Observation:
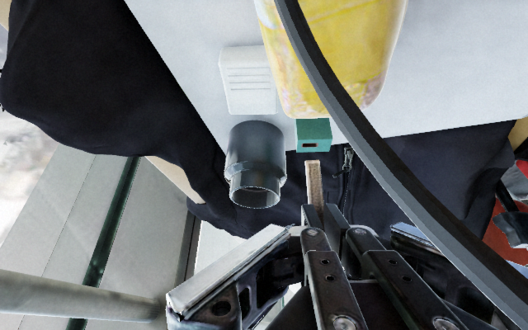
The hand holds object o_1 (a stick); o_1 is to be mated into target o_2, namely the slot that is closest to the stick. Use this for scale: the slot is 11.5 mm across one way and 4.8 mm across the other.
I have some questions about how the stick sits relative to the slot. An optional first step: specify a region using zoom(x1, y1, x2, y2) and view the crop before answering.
zoom(250, 120, 350, 220)
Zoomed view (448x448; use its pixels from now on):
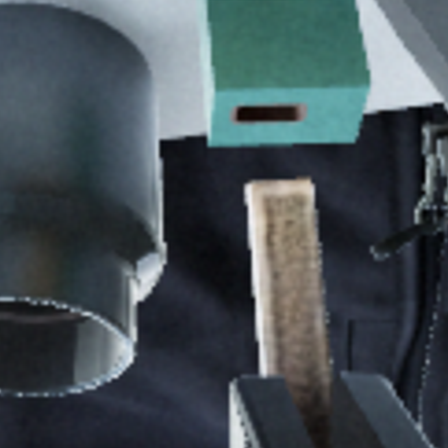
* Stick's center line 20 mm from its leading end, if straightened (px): [291, 289]
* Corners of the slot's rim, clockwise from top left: [236, 106], [304, 104], [300, 121], [234, 123]
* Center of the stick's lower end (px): [278, 183]
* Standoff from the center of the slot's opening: 16 mm
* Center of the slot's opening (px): [268, 113]
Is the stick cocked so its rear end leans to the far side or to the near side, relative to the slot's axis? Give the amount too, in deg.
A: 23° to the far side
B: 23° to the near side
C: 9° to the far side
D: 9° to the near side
C
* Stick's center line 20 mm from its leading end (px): [289, 297]
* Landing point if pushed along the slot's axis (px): [269, 107]
